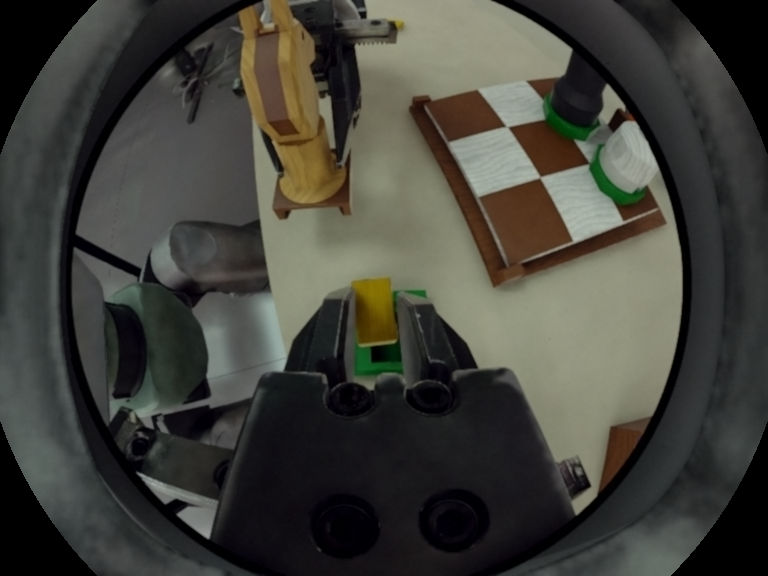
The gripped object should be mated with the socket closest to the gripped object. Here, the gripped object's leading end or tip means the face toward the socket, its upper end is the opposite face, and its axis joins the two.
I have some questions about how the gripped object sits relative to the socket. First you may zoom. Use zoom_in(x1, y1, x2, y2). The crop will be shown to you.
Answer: zoom_in(320, 270, 460, 410)
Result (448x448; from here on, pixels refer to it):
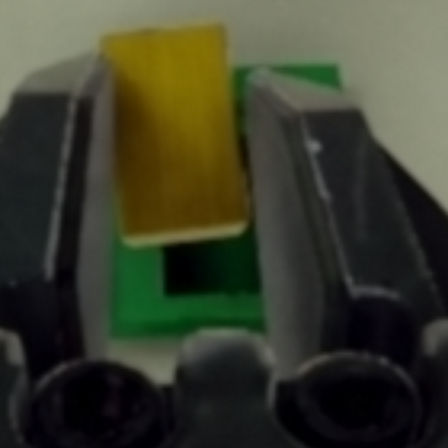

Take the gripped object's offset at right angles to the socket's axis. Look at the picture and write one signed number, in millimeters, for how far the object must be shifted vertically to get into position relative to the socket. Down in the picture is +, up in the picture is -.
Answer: +7 mm

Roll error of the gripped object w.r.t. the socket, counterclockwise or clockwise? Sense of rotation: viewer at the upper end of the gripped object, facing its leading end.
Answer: Counterclockwise

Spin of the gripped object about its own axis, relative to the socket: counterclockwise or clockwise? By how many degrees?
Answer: Counterclockwise, 5°

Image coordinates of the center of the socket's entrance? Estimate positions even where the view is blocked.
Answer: [213, 206]

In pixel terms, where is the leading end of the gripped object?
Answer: [173, 146]

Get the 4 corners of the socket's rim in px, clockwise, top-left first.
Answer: [153, 119], [267, 115], [275, 293], [158, 298]

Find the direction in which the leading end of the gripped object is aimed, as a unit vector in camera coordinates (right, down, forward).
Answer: [-0.03, 0.27, 0.96]

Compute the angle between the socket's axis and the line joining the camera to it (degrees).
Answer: 6°

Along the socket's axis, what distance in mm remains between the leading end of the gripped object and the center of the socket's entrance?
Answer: Unclear when looking along the axis: roughly 8 to 23 mm. A look from the side would help.

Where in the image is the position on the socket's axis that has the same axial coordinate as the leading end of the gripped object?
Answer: [216, 195]

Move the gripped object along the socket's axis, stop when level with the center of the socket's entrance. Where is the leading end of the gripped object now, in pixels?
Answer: [175, 162]
